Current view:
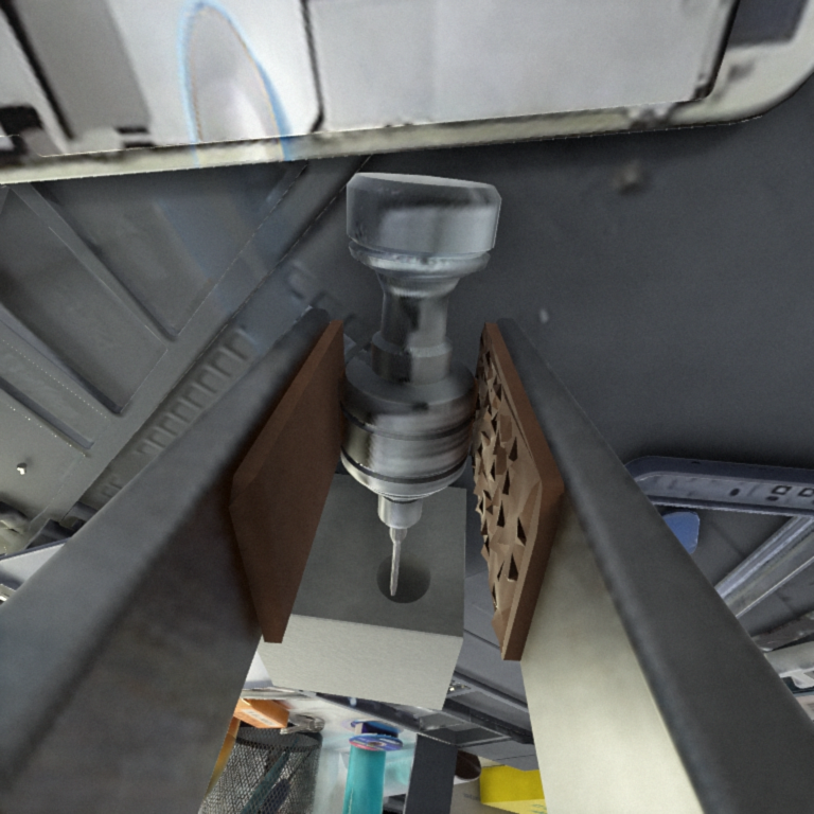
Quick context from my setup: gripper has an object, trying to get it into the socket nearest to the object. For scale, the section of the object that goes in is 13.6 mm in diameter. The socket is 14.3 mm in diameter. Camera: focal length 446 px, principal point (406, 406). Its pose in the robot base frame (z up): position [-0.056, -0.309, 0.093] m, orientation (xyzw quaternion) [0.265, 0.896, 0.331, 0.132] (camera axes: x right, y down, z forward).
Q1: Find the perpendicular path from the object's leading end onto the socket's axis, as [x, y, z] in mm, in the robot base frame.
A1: [-1.9, 1.4, -6.6]
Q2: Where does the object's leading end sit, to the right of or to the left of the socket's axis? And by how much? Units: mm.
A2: 2.5 mm left
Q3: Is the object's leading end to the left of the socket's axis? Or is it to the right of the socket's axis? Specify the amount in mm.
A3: 2.5 mm left
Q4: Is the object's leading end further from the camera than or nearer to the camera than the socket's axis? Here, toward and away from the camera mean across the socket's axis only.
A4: nearer
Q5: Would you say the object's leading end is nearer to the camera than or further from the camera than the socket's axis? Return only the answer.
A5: nearer
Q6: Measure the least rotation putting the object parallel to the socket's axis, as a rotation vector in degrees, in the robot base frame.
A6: [-9, 7, 1]
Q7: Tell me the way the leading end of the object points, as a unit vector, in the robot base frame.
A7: [0.60, 0.78, 0.20]
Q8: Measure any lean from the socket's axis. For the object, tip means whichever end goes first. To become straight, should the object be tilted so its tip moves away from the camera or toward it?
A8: It should be tilted so its tip moves away from the camera.
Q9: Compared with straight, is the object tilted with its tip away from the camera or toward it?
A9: It's tilted with its tip toward the camera.
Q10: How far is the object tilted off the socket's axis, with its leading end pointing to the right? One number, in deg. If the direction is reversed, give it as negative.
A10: -1
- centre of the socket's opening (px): (403, 576)
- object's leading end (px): (393, 594)
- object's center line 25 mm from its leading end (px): (399, 520)
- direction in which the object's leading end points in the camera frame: [-0.07, 0.86, 0.50]
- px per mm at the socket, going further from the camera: 3.6
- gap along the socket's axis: 3.3 mm
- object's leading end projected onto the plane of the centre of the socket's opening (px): (392, 600)
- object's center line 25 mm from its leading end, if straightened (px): (395, 539)
